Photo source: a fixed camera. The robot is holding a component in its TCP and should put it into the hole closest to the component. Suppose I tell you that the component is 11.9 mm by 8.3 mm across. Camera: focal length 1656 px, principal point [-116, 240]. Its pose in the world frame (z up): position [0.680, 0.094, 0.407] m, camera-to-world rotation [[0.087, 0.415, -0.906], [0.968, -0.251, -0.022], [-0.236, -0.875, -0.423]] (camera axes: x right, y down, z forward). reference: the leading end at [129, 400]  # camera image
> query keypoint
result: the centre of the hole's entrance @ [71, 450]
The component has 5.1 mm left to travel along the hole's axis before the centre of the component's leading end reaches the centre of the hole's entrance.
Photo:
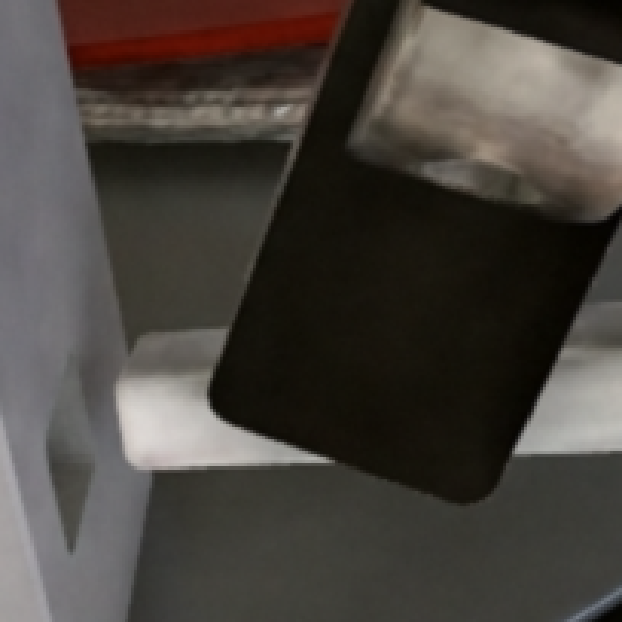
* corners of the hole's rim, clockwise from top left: [72, 343], [96, 455], [71, 564], [43, 445]
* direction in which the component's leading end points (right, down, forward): [-0.93, 0.09, 0.35]
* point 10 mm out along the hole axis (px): [189, 444]
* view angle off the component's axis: 77°
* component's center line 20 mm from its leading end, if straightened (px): [374, 384]
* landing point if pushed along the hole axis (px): [70, 404]
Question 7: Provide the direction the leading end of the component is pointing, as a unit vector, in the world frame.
[-0.36, -0.93, 0.00]
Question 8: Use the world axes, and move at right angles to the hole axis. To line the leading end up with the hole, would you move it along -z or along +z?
-z
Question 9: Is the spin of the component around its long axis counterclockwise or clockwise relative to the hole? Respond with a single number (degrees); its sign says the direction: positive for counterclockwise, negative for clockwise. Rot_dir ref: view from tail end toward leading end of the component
-10
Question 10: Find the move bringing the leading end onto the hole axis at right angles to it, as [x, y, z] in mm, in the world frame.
[2.6, -0.9, -2.8]
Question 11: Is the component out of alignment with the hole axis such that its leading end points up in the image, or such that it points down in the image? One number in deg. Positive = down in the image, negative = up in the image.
-1
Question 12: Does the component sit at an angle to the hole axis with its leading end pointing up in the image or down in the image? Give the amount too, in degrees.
1° up
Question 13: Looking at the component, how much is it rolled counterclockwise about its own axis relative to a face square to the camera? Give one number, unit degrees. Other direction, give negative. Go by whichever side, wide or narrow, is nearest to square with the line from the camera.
22
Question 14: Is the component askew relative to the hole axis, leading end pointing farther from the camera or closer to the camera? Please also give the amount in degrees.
2° farther
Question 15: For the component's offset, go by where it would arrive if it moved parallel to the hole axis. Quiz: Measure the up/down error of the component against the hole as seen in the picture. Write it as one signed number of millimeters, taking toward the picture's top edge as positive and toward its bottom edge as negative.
+3.9 mm
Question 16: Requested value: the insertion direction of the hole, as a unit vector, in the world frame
[-0.34, -0.94, 0.00]
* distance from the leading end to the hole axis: 4.0 mm
